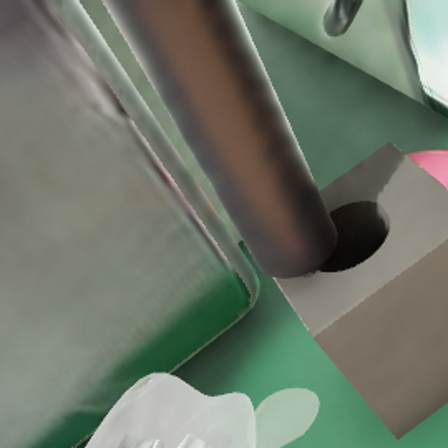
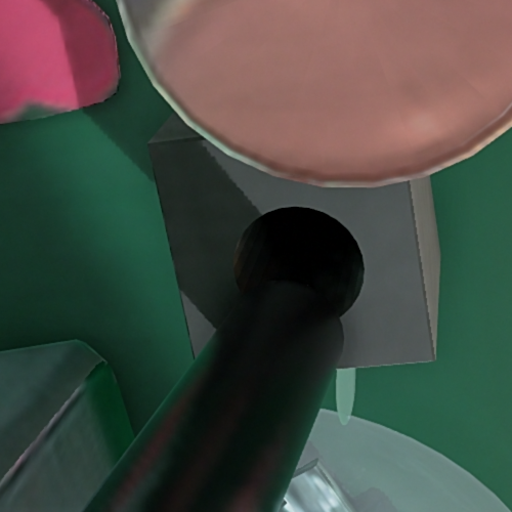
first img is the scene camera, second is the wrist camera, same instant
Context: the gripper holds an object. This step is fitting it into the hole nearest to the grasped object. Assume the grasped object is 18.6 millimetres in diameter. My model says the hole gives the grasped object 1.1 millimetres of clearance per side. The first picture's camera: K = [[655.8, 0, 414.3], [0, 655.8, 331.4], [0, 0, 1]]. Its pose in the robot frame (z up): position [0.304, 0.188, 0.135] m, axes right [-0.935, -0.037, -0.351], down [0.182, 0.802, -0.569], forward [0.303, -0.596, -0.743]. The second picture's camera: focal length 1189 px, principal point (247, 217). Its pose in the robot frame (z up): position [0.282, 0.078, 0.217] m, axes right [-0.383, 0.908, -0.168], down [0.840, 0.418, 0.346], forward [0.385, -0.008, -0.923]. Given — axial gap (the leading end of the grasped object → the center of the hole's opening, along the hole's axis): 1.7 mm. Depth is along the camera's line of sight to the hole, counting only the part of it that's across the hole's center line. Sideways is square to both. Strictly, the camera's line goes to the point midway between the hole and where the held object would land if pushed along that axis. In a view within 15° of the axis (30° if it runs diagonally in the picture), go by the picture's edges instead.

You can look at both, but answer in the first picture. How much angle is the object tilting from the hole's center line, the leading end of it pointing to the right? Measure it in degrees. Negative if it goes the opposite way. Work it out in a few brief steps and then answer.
Leading end at (298, 250)
30 mm back along its center line: (236, 130)
If it were straight, that would be at (219, 142)
The difference has a component of 21.0 px to the right
At about 5.43 px/mm, that's 21.0 / 5.43 = 3.9 mm
Its tail end leans asin(3.9 / 30) = 7° that way, so its leading end points to the left
Answer: -7

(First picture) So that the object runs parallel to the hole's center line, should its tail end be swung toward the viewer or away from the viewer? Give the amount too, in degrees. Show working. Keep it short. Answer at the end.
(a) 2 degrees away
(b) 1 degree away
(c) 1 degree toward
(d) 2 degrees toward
If it were straight, the object would be seen about 53° from end-on
It's seen about 55° from end-on
Its tail end leans 55 - 53 = 2° away from the viewer, so its leading end points toward the viewer
Answer: d
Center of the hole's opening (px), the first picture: (346, 235)
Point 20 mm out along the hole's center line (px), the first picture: (302, 165)
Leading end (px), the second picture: (286, 334)
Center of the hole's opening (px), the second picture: (298, 268)
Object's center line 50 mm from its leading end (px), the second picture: (211, 467)
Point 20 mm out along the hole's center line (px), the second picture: (280, 323)
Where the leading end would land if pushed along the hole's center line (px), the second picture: (288, 329)
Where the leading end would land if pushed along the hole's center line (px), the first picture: (302, 255)
